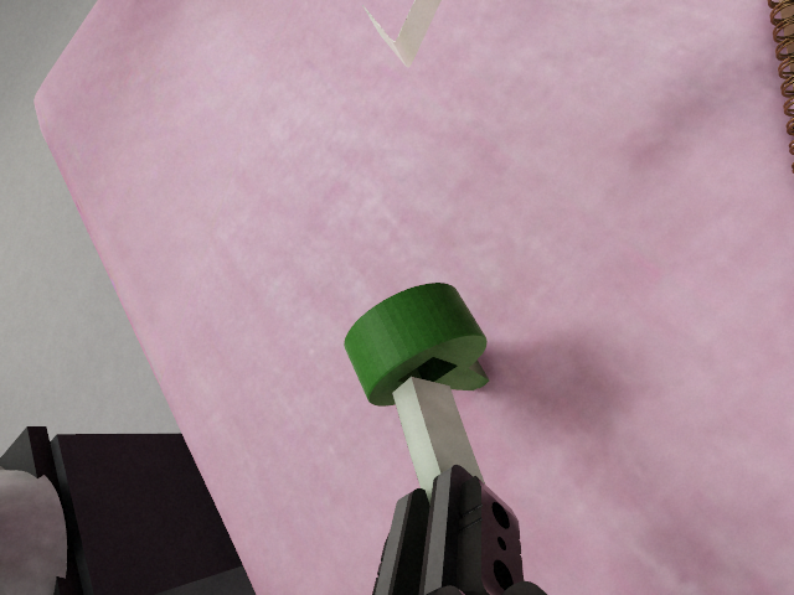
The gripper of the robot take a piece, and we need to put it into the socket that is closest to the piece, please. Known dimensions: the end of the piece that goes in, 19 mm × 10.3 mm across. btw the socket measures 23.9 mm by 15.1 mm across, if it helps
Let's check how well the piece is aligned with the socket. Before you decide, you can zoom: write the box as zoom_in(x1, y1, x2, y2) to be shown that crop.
zoom_in(350, 330, 490, 470)
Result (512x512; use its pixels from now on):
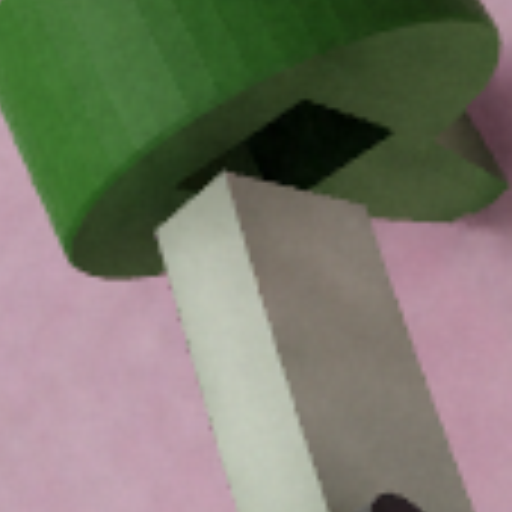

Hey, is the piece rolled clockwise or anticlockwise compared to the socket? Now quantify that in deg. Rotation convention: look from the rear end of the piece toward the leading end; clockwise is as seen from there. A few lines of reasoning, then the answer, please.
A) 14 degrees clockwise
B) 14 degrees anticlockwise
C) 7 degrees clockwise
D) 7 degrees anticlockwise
Across its leading end, its midline runs from (228, 246) to (297, 188)
Matched to the socket, that would run from (220, 243) to (305, 191)
So it's rolled about 14° anticlockwise
Answer: B

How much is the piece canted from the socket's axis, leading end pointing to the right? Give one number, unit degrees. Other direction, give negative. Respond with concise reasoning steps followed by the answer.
Leading end at (262, 218)
20 mm back along its center line: (334, 414)
If it were straight, that would be at (363, 416)
The difference has a component of 24.5 px to the left
At about 11.52 px/mm, that's 24.5 / 11.52 = 2.1 mm
Its rear end leans asin(2.1 / 20) = 6° that way, so its leading end points to the right
Answer: 6

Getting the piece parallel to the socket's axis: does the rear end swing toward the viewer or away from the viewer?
Away
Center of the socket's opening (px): (290, 157)
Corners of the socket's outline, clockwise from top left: (172, 187), (303, 98), (397, 131), (278, 208)
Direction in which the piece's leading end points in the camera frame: [-0.28, -0.72, 0.63]
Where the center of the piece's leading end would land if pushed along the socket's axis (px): (238, 170)
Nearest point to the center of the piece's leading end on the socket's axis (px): (314, 204)
